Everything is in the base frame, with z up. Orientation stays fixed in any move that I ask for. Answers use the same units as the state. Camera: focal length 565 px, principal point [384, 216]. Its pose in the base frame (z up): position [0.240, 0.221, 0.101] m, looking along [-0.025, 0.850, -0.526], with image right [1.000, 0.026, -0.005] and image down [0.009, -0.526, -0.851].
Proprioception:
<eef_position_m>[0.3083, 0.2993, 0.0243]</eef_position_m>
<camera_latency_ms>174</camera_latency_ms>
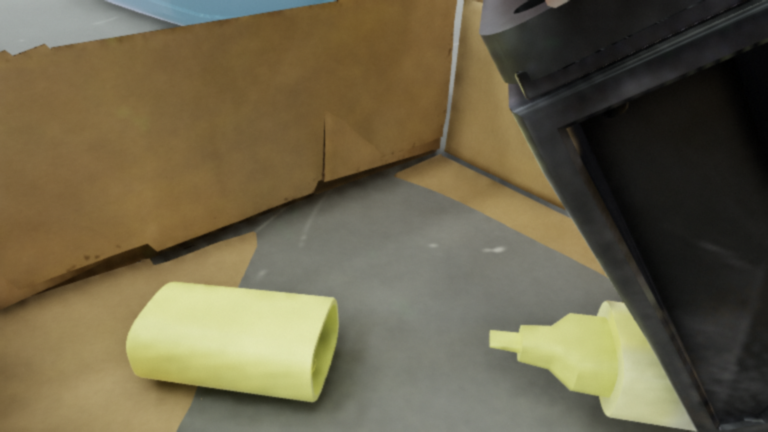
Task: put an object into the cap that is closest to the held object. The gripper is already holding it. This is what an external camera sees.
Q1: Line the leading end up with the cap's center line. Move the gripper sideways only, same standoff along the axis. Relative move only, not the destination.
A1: [0.0001, 0.0007, -0.0090]
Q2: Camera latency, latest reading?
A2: 174 ms
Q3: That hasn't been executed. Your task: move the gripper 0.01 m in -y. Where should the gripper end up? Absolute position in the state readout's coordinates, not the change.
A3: [0.3083, 0.2893, 0.0243]
